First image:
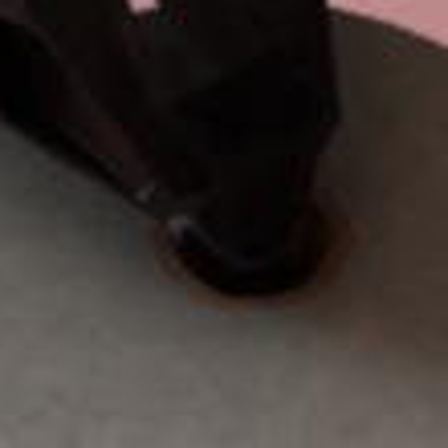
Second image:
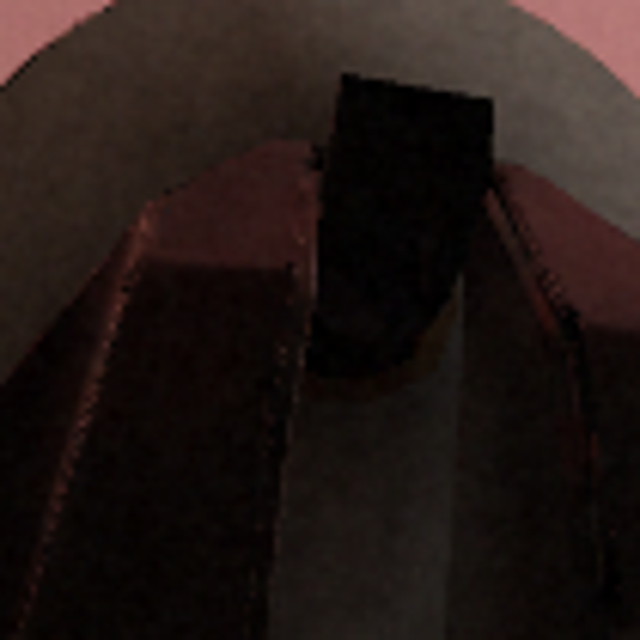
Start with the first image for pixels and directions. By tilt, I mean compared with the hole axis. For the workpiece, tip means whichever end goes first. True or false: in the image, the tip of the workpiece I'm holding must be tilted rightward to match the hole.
True
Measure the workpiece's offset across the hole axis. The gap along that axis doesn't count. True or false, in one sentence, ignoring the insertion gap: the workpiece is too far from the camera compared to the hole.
False, it is not too far from the camera.
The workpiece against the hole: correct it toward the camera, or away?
away
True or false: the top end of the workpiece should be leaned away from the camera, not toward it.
True
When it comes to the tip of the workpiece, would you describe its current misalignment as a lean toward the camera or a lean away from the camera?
Away
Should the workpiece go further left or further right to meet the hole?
right
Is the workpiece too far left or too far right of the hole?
left
